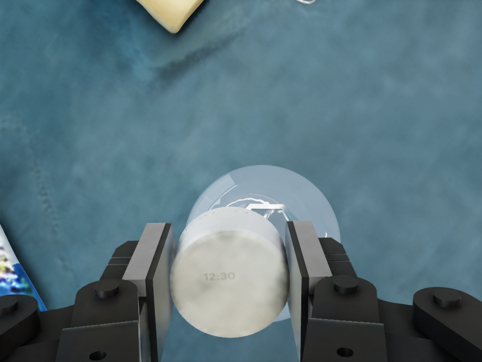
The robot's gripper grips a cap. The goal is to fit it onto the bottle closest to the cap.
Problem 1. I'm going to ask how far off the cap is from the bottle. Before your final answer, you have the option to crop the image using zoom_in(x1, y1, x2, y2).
zoom_in(80, 90, 350, 360)
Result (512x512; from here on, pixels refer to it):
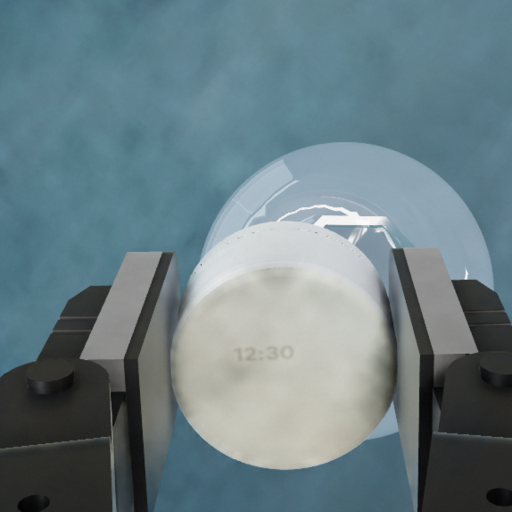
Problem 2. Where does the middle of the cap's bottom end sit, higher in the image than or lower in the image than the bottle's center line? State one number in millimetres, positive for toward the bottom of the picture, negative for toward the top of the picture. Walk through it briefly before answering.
Leading end at (285, 318), bottle at (353, 293)
Gap along the axis ≈ 9.3 mm
Pushed straight on, it lands at (286, 315)
Its miss has a component of 21.9 px toward the bottom of the picture
Scale that way ≈ 6.33 px/mm
Offset = 21.9 / 6.33 = 3.5 mm
Answer: 3.5
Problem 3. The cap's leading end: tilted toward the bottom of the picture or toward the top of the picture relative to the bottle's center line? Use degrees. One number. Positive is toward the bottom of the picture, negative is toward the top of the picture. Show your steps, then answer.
Leading end at (285, 318)
10 mm back along its center line: (284, 348)
If it were straight, that would be at (284, 322)
The difference has a component of 26.6 px toward the bottom of the picture
At about 7.12 px/mm, that's 26.6 / 7.12 = 3.7 mm
Its back end leans asin(3.7 / 10) = 22° that way, so its leading end points toward the top of the picture
Answer: -22
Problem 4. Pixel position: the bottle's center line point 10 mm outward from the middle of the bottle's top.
(356, 295)
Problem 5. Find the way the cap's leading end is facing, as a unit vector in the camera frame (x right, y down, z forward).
[0.00, -0.30, 0.95]
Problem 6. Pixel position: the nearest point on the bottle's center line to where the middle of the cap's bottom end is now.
(356, 295)
